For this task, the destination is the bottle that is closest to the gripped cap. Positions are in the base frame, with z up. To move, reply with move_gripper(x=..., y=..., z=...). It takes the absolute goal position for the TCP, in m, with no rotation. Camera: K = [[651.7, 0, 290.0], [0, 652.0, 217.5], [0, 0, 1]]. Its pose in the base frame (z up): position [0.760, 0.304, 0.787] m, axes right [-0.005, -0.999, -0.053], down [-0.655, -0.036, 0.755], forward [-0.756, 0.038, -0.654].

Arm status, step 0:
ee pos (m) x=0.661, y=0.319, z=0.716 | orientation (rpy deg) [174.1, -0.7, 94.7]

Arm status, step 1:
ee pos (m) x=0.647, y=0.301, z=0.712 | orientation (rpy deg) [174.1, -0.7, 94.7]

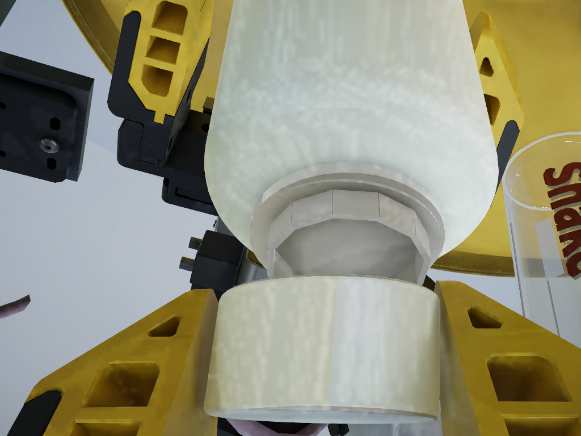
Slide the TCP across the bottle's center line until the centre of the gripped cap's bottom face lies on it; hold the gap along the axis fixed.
move_gripper(x=0.642, y=0.297, z=0.712)
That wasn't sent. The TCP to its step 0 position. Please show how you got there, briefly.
Now at x=0.647, y=0.301, z=0.712
Move by x=0.014, y=0.018, z=0.004
x: 0.647 + 0.014 = 0.661
y: 0.301 + 0.018 = 0.319
z: 0.712 + 0.004 = 0.716
So: move_gripper(x=0.661, y=0.319, z=0.716)
